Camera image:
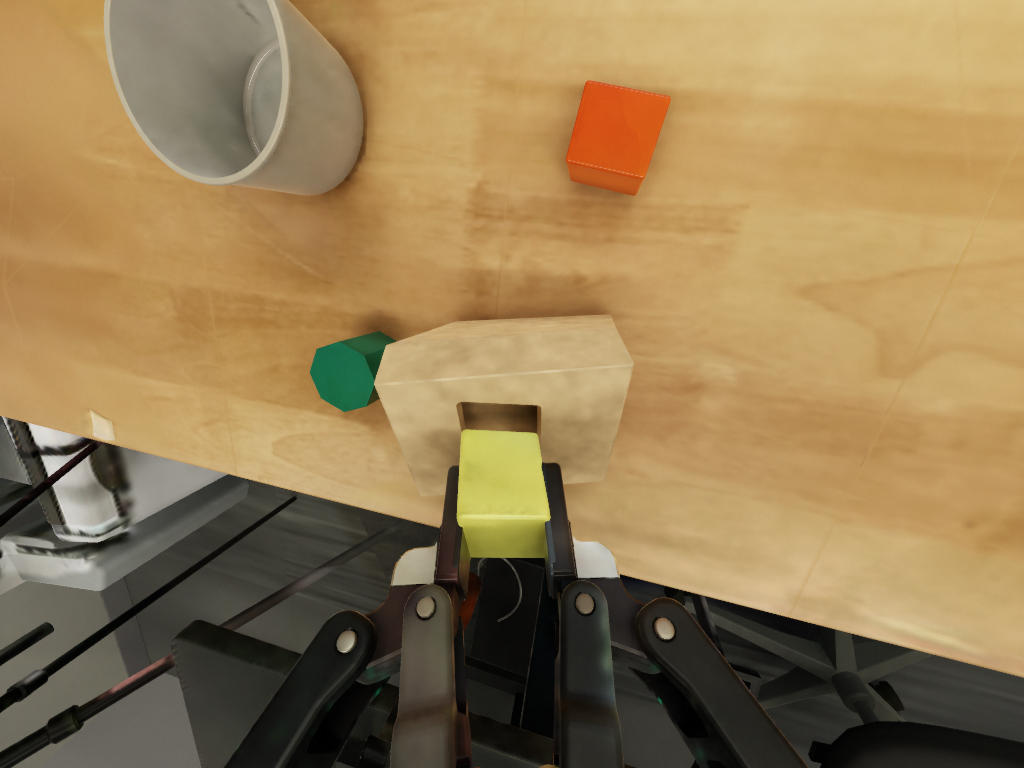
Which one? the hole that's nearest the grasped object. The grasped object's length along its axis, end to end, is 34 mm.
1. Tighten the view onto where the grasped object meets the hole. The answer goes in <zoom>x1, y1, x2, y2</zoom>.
<zoom>370, 340, 600, 570</zoom>
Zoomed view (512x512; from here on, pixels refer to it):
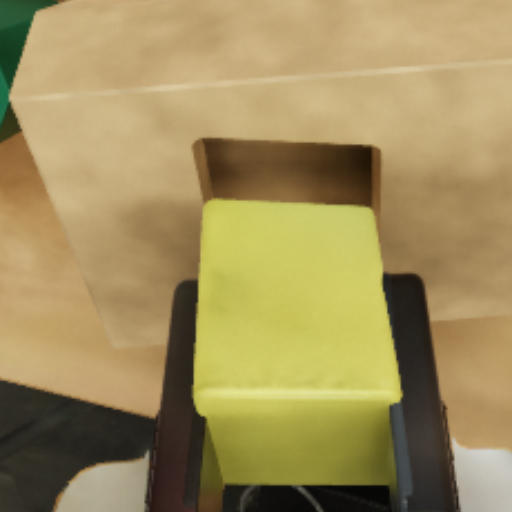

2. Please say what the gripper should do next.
Shift the grasped object 3 mm toward the camera. Then guide it straight in.

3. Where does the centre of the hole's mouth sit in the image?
(293, 203)

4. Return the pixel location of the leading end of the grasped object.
(294, 253)

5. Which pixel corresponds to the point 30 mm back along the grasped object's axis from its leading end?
(301, 418)

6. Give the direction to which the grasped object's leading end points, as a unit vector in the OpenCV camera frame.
[-0.06, -0.67, 0.74]

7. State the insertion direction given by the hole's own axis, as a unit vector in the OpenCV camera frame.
[-0.07, -0.68, 0.73]

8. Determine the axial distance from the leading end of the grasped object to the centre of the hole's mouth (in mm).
9 mm

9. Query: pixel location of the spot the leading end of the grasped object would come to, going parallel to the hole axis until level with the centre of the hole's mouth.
(291, 215)
